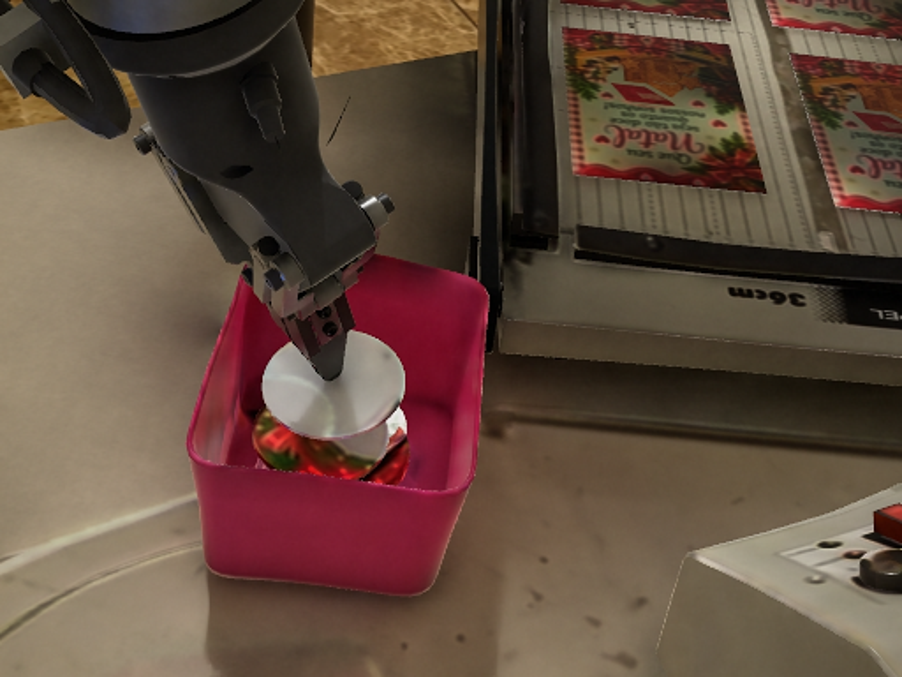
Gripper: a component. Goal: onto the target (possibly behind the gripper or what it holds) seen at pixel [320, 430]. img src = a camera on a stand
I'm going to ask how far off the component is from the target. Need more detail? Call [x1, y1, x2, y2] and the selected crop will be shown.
[190, 260, 520, 590]
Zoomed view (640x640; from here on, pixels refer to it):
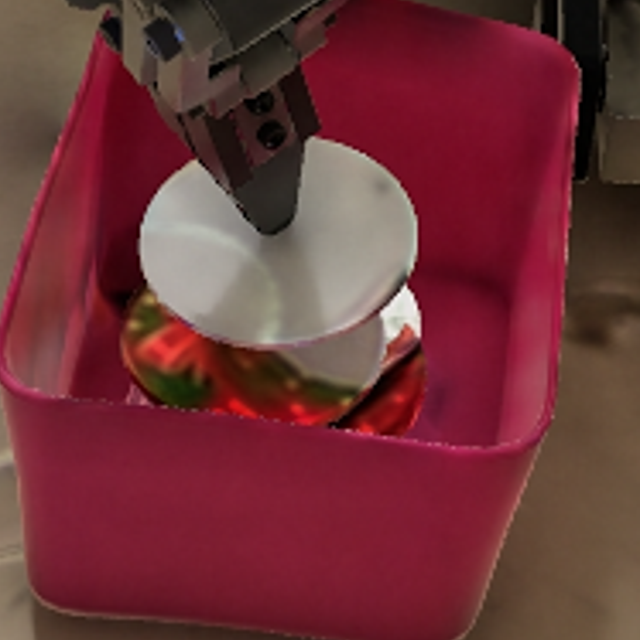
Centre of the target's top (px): (253, 330)
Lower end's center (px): (279, 243)
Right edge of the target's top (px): (387, 338)
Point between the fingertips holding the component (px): (283, 238)
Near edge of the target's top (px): (247, 429)
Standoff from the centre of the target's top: 30 mm
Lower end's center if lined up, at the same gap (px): (260, 221)
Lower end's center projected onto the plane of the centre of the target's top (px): (271, 352)
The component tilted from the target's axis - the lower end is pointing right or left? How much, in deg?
Right, 5°
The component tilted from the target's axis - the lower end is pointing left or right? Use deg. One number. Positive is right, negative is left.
5
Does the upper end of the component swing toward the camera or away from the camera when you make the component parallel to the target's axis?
Away
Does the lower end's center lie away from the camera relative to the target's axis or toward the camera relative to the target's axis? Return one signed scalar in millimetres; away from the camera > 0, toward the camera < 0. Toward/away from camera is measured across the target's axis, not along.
-6
